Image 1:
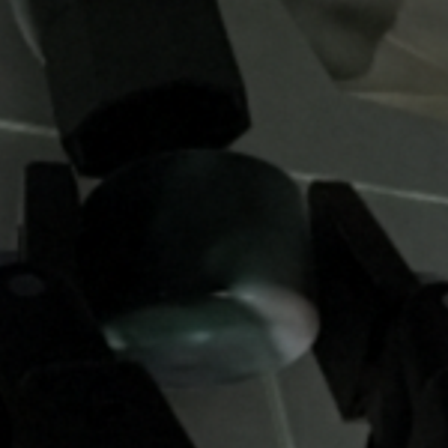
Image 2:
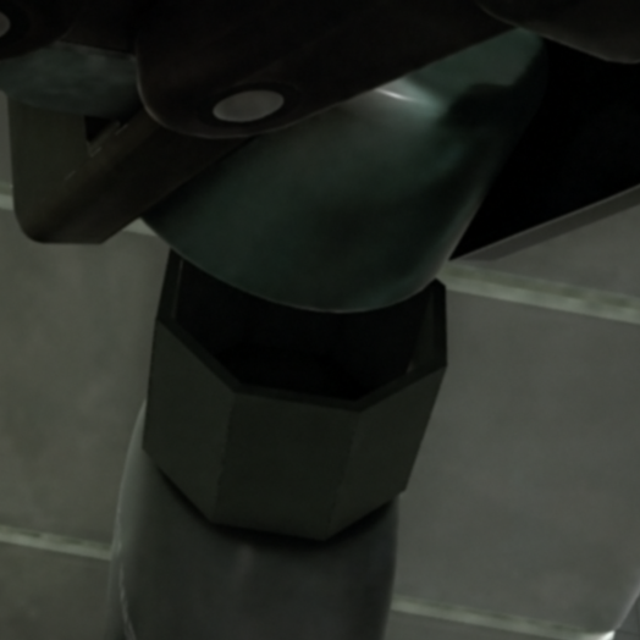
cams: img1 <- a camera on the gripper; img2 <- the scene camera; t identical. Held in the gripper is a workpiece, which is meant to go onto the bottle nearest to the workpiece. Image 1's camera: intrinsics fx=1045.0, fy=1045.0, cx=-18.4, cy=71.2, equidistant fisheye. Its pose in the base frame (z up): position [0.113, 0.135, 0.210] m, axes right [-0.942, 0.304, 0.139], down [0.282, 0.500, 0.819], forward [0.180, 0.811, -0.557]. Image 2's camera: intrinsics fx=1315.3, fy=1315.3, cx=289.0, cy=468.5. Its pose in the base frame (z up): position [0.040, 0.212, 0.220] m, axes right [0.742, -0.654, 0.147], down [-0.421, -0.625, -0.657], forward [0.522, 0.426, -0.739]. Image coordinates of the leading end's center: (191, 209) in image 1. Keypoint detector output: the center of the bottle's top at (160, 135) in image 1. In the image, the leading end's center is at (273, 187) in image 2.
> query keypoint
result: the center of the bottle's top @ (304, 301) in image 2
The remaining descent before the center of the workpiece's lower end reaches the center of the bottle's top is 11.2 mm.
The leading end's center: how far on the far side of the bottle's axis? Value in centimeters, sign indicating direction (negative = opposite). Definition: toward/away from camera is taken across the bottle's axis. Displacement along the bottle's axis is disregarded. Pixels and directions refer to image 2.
0.25
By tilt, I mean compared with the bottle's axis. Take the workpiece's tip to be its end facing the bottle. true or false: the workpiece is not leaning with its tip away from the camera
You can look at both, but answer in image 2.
true
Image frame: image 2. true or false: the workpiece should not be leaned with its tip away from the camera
false
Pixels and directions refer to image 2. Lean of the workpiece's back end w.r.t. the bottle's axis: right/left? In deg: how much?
right, 12°
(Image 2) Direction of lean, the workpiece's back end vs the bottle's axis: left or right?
right
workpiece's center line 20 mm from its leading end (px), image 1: (198, 326)
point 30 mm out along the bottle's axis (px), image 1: (206, 313)
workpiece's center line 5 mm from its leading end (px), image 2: (291, 145)
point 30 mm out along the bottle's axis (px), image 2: (360, 35)
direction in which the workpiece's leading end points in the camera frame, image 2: [-0.35, 0.63, 0.70]
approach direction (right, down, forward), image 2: [-0.15, 0.66, 0.74]
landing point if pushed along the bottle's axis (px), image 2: (258, 276)
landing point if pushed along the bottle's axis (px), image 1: (175, 148)
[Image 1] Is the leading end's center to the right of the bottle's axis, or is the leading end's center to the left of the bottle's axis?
right
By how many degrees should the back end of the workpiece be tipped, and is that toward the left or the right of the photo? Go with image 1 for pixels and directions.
9°, toward the right.
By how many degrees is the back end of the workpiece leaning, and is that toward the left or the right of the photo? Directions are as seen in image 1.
9°, toward the left.
